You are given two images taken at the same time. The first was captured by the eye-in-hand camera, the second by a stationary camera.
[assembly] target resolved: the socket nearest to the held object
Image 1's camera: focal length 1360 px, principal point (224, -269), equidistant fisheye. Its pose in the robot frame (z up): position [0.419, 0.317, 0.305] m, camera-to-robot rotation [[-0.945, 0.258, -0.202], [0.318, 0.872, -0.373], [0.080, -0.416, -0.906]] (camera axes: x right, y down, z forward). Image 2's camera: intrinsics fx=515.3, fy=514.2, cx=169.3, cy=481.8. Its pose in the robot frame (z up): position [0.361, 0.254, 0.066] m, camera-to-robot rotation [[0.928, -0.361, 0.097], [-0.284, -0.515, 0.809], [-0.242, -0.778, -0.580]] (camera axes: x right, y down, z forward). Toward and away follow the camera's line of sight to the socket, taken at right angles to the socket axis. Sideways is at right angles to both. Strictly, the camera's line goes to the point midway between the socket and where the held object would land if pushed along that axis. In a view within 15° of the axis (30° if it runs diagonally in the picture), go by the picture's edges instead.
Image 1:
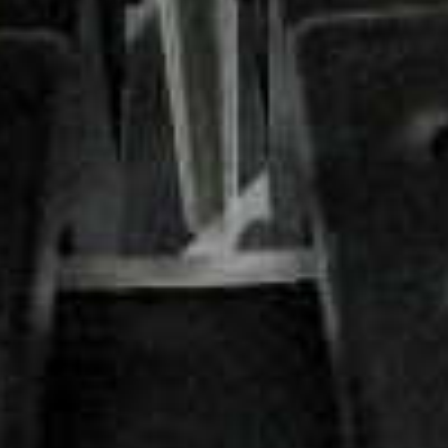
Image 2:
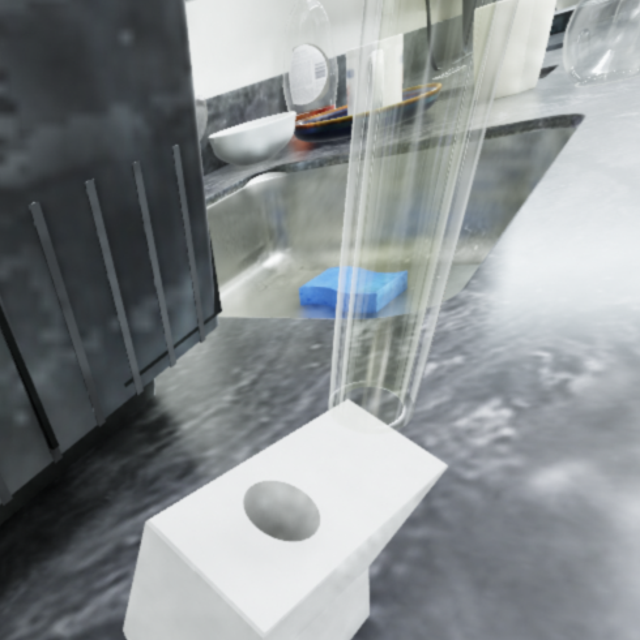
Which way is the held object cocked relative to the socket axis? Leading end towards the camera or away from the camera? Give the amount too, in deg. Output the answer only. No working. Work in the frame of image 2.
11° away
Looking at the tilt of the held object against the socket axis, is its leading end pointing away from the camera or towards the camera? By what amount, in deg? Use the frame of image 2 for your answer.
11° away
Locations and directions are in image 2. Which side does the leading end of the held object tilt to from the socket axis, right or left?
Right
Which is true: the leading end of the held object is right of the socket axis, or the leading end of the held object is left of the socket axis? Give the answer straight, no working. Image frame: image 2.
Right
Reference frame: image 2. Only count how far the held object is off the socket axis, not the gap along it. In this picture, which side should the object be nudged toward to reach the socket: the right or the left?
It should be nudged toward the left.
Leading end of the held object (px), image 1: (210, 216)
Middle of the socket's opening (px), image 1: (263, 245)
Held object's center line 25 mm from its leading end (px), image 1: (208, 181)
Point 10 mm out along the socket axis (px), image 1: (248, 235)
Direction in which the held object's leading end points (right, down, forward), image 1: [0.01, 0.59, 0.81]
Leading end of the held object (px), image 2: (370, 407)
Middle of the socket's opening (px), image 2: (281, 509)
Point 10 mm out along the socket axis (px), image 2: (304, 465)
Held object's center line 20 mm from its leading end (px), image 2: (396, 250)
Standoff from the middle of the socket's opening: 22.5 mm
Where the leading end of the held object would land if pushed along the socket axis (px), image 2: (306, 518)
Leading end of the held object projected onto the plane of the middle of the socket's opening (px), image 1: (245, 240)
